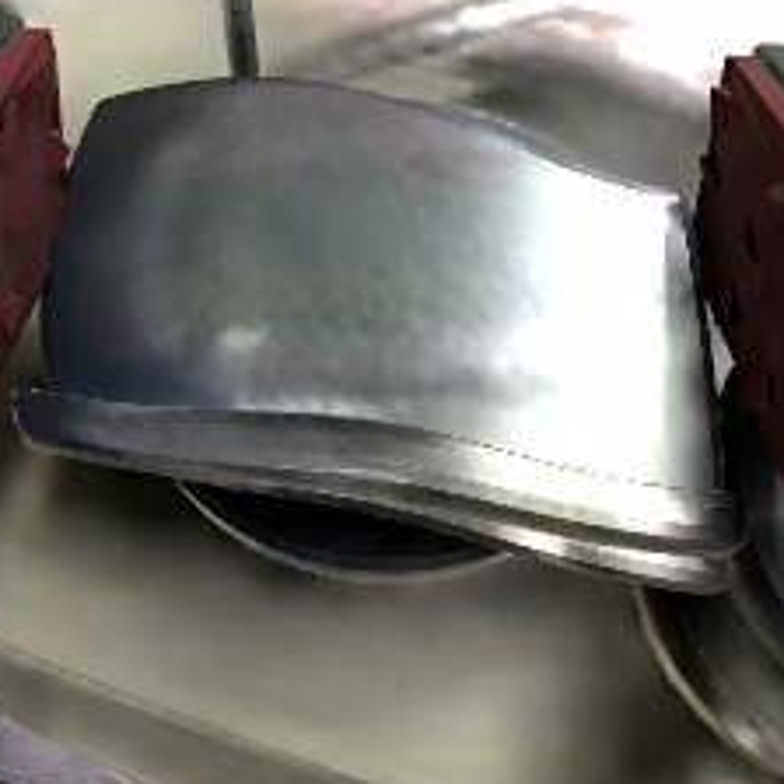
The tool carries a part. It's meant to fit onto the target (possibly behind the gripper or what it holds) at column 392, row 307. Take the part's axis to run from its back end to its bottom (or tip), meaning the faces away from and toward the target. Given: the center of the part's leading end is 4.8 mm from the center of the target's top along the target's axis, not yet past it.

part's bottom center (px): x=389, y=304
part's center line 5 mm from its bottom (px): x=391, y=275
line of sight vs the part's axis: 22°
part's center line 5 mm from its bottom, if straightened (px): x=391, y=275
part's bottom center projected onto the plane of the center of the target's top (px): x=388, y=330
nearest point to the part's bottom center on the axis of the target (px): x=394, y=281
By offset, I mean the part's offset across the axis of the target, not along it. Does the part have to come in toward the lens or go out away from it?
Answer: out
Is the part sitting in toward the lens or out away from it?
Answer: in
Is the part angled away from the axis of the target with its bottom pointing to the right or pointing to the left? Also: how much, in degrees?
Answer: 0°
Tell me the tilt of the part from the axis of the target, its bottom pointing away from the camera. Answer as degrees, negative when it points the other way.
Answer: 1
